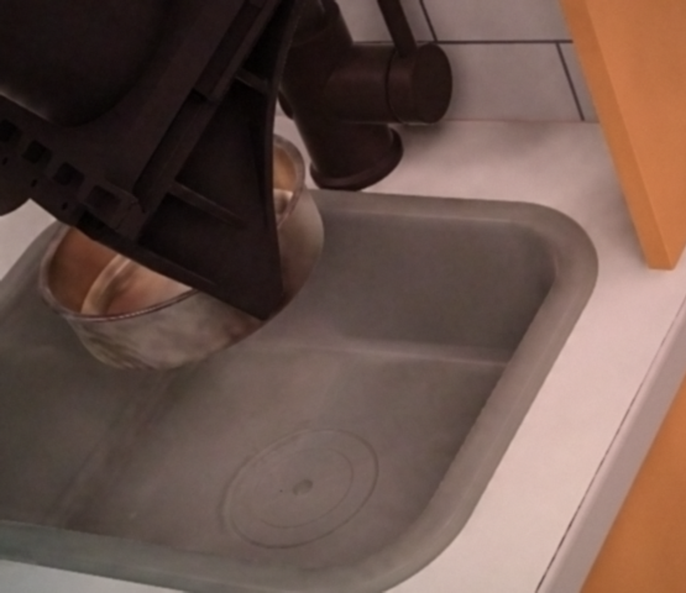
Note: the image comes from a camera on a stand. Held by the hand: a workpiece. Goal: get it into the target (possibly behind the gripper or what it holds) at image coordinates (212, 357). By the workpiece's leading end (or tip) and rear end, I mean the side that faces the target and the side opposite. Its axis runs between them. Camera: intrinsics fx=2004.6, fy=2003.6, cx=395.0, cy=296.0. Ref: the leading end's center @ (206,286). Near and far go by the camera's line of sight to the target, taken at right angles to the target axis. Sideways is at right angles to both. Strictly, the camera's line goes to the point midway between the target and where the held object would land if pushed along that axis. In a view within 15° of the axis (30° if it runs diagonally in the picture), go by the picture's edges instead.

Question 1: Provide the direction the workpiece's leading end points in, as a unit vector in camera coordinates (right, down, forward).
[0.38, 0.74, 0.55]
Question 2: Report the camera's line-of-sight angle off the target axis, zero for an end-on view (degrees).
54°
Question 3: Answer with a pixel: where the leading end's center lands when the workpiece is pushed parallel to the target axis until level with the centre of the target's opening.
(232,337)
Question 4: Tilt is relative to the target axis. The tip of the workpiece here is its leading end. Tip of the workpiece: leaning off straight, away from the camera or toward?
Toward
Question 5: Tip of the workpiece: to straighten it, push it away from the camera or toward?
Away
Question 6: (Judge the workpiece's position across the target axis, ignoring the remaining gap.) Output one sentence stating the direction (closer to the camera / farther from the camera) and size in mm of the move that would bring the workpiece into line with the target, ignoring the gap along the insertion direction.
Move it 5.2 mm closer to the camera.
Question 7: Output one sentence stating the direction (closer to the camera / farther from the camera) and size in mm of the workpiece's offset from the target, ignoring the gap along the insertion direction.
The workpiece is 5.2 mm farther from the camera.
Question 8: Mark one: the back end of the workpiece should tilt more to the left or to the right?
right
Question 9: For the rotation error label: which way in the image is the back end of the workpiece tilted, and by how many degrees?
Left, 2°
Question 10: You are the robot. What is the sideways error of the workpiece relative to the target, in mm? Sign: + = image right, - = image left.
+9.2 mm
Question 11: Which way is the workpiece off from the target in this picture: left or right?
right
